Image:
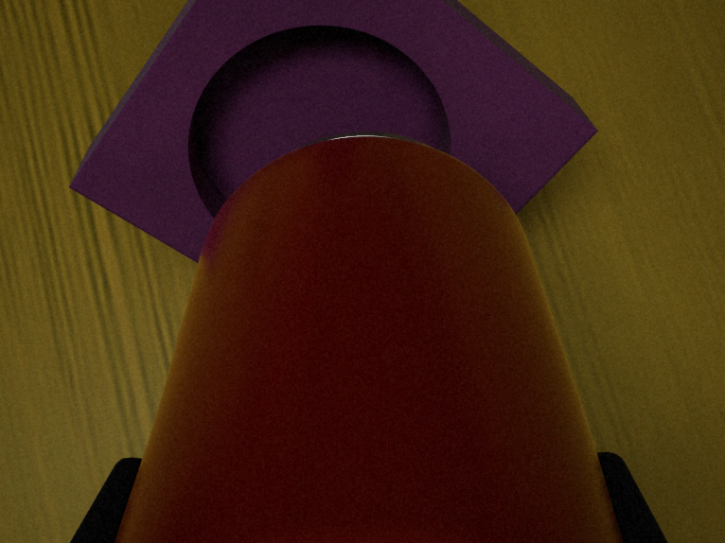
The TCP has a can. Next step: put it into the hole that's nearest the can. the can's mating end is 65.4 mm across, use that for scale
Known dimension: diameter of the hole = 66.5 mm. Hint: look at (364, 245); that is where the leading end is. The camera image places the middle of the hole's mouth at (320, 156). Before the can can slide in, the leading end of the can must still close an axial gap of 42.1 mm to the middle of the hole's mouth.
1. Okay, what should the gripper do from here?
Swing the can's back end 4 degrees to the right, pivoting on its leading end. Move the can 8.0 mm to the left and 2.5 mm toward the viewer. Then slide it straight in.
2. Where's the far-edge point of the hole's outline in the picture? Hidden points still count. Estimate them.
(333, 266)
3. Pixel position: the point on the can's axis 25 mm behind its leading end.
(365, 313)
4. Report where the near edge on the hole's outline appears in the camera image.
(305, 26)
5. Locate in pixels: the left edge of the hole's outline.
(190, 169)
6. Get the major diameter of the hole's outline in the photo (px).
262 px
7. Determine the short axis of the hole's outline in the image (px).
240 px
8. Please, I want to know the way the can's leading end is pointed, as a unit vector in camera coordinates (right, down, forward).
[0.00, -0.54, 0.84]
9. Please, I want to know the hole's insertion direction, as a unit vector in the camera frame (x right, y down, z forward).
[-0.07, -0.54, 0.84]
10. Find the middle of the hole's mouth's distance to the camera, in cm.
21.8 cm
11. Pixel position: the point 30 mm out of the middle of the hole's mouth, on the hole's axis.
(324, 212)
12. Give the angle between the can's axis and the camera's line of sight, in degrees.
31 degrees
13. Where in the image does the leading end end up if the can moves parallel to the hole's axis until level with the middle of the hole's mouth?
(352, 161)
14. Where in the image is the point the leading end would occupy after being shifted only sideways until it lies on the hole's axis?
(326, 239)
